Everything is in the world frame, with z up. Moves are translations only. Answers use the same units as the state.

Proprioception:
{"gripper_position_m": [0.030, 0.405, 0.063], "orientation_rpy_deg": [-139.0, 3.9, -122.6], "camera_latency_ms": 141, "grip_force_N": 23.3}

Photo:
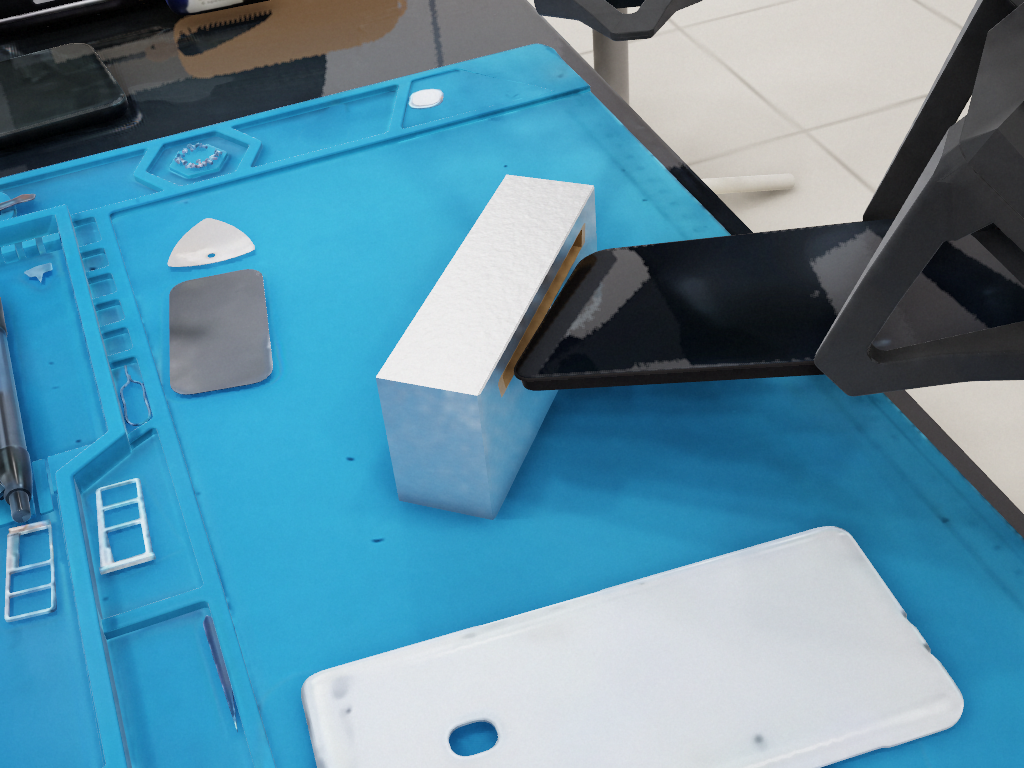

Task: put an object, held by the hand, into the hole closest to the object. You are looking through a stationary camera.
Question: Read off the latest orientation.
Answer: [-139.0, 3.9, -122.6]
